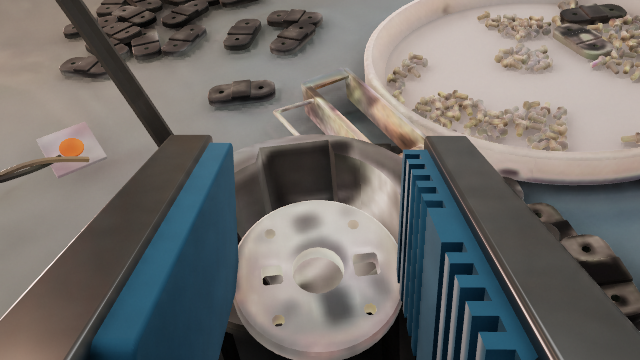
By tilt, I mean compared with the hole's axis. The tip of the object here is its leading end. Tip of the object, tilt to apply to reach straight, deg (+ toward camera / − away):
13°
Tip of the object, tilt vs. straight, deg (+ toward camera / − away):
-13°
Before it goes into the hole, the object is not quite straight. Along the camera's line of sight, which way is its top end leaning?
Toward the camera
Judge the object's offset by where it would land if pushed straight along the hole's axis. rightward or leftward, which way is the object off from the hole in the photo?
rightward
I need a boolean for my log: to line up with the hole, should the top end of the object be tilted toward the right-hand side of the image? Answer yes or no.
no
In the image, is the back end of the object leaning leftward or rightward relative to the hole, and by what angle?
Rightward, 3°
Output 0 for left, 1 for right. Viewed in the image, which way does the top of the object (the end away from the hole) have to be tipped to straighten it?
0
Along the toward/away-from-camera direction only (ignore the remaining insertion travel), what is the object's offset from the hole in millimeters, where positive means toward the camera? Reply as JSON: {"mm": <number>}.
{"mm": 20.1}
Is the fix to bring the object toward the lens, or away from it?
Away from the lens, 20.1 mm.
